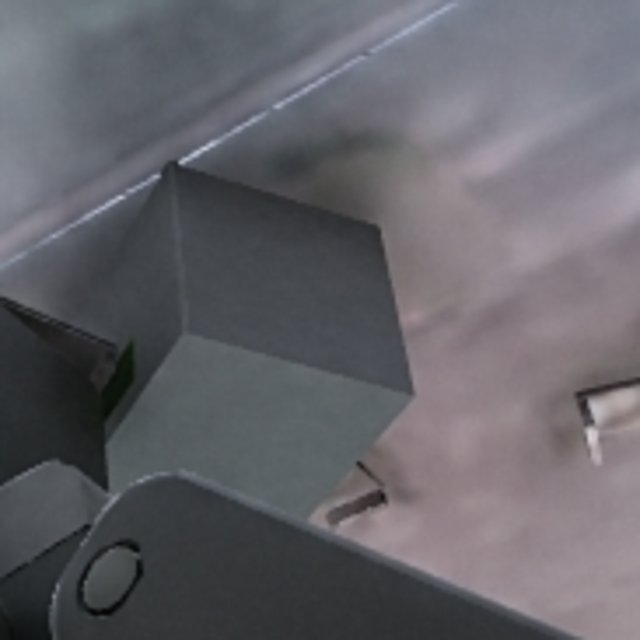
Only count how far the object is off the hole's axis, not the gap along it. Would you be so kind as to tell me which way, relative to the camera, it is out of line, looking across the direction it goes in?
Toward the camera
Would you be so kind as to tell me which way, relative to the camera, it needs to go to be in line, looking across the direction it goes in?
Away from the camera
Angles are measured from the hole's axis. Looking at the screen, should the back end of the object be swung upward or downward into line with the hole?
downward
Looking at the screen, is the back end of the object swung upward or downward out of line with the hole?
upward
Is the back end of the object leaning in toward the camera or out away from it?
away
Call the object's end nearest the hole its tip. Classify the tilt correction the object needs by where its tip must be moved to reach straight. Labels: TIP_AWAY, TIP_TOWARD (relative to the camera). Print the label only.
TIP_AWAY
